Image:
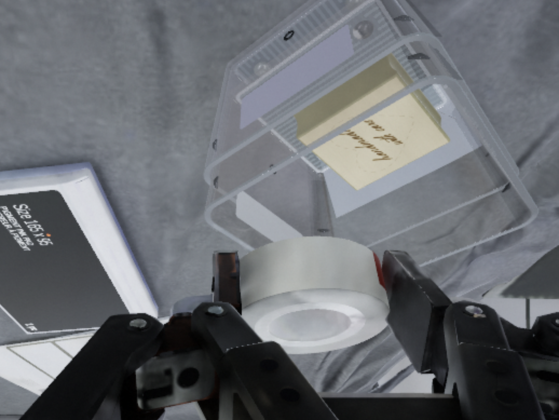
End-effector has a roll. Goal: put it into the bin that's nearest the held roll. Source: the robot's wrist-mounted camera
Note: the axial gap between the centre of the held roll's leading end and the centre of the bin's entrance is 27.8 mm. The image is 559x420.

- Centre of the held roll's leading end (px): (303, 276)
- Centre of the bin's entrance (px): (372, 217)
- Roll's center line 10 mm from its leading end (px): (306, 301)
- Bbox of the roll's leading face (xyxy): [228, 235, 379, 308]
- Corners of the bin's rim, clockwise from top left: (201, 215), (442, 74), (537, 219), (332, 299)
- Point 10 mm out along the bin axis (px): (377, 237)
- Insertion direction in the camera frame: [-0.02, -0.81, 0.58]
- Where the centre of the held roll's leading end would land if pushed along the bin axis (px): (294, 214)
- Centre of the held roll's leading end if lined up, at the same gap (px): (387, 278)
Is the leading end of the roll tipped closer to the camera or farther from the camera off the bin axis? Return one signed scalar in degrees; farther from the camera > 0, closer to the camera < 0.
-2
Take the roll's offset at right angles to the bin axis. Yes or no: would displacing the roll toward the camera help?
No
